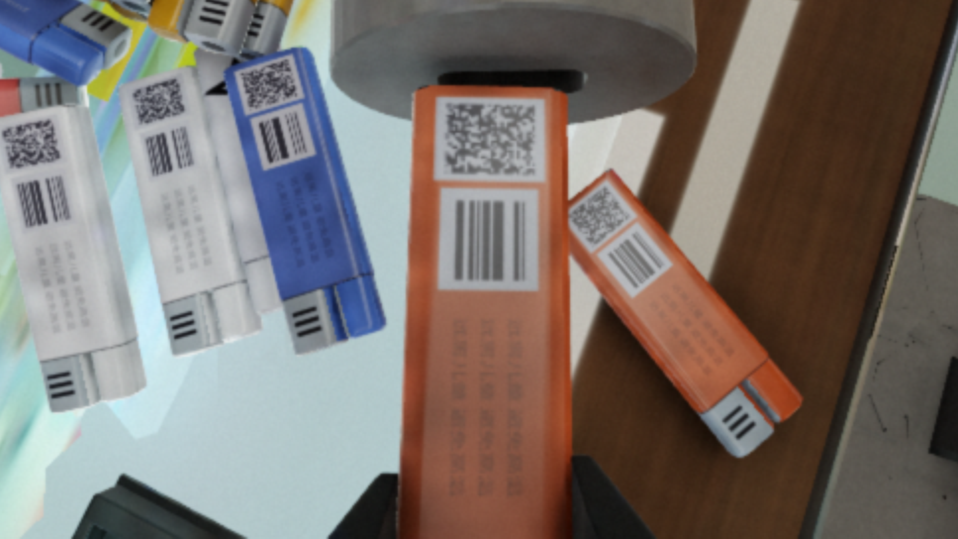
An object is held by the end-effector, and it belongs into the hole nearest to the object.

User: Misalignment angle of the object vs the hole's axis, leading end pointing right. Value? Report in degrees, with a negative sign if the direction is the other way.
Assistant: 1
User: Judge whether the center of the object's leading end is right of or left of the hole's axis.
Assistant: Left
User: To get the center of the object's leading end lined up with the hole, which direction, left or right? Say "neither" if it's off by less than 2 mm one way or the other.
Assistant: Right
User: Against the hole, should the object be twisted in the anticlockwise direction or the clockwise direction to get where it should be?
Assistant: anticlockwise
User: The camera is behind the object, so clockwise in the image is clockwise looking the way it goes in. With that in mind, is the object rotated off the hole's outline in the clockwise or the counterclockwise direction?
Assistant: It's rotated off in the clockwise direction.
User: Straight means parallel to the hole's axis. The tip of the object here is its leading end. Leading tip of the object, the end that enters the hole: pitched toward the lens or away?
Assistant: Away
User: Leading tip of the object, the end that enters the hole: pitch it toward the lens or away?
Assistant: Toward the lens
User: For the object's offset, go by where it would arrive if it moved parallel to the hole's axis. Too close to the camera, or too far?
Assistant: Too close.
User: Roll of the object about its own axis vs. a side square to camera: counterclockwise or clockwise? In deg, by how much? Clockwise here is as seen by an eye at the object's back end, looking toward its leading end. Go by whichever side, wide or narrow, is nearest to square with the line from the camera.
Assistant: Clockwise, 2 degrees
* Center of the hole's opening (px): (511, 83)
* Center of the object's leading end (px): (490, 98)
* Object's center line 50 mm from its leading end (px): (486, 415)
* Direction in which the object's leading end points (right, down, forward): [0.01, -0.97, 0.23]
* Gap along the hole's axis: 5.4 mm
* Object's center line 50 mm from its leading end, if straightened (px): (494, 413)
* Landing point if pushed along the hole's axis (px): (489, 67)
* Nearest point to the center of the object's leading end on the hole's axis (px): (512, 112)
